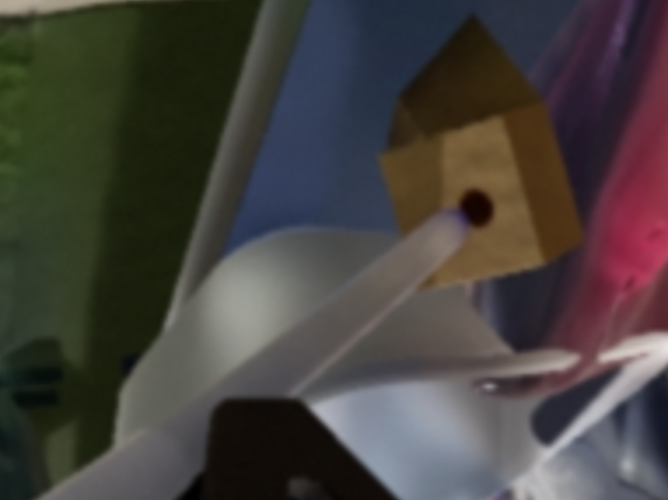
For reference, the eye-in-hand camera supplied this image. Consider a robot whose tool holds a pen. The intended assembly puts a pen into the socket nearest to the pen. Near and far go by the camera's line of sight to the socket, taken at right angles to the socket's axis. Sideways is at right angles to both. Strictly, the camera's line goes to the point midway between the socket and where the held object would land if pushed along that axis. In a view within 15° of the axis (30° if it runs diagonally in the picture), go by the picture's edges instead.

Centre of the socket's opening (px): [476, 208]

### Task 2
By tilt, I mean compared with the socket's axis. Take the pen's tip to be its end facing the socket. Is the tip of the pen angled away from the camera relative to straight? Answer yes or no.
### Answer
yes

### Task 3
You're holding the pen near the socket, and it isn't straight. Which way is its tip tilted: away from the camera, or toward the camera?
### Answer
away
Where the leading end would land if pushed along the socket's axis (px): [494, 205]
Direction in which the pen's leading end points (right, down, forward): [0.58, -0.18, 0.79]

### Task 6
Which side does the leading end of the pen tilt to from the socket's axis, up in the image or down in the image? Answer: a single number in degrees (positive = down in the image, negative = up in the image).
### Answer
-9

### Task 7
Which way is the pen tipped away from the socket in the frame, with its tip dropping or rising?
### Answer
rising

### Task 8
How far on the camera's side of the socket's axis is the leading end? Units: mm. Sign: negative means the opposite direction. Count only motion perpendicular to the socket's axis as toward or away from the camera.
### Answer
5.1
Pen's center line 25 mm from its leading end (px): [409, 262]
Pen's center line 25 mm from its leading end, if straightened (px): [394, 247]
